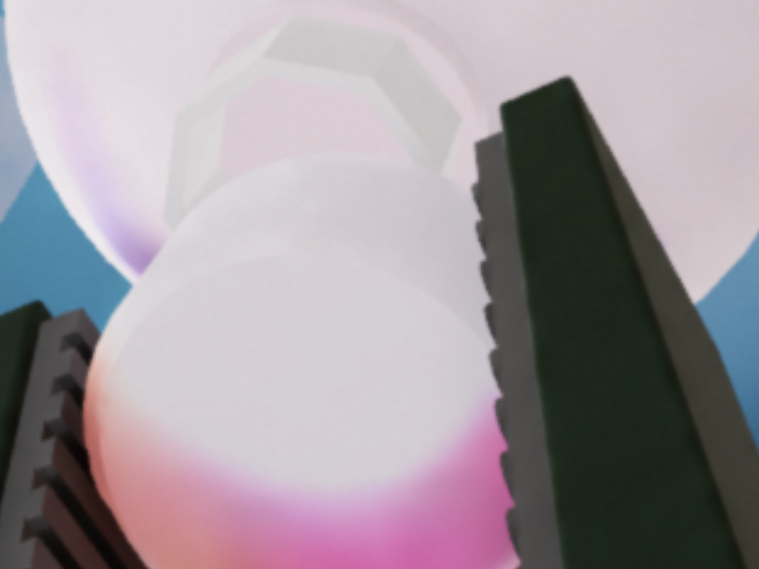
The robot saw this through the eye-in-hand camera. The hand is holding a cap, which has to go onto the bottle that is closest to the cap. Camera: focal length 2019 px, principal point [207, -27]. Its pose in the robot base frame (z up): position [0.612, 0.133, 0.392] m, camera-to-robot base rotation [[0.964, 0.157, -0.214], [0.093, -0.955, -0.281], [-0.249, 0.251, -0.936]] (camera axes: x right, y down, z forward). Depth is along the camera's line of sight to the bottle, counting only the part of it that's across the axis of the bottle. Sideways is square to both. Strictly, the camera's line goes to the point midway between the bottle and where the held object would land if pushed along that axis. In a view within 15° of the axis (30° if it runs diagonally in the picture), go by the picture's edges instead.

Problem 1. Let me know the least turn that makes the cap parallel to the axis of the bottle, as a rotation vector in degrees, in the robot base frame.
[5, -2, 0]
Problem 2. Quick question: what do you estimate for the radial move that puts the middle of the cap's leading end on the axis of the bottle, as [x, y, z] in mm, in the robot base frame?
[-8.5, -0.4, 0.0]
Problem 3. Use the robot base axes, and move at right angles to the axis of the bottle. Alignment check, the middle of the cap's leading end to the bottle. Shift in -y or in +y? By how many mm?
-y, 0.4 mm
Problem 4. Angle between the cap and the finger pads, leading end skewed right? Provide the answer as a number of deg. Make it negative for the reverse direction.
0
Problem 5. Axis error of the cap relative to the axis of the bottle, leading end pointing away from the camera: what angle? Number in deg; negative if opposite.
5
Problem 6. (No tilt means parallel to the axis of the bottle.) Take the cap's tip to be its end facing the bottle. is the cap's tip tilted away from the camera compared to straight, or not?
yes
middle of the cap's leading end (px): [349, 349]
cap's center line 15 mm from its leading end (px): [312, 442]
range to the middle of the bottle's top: 15.7 cm
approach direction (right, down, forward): [0.25, -0.25, 0.94]
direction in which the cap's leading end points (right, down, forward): [0.21, -0.18, 0.96]
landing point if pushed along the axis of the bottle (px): [409, 210]
